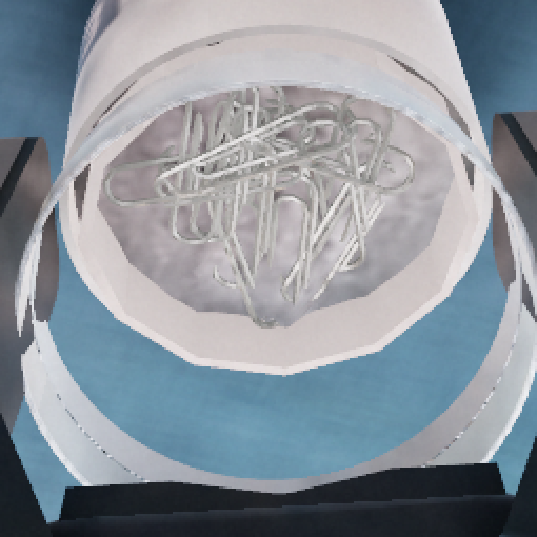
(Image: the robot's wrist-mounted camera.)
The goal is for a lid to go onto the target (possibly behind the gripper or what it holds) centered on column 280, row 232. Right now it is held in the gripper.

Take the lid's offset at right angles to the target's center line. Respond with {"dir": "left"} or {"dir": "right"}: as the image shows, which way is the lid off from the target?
{"dir": "left"}

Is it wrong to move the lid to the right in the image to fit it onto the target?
No

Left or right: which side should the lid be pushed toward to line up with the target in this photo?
right

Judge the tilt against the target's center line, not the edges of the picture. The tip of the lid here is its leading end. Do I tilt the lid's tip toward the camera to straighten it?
Yes.

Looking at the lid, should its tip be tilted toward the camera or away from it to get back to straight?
toward
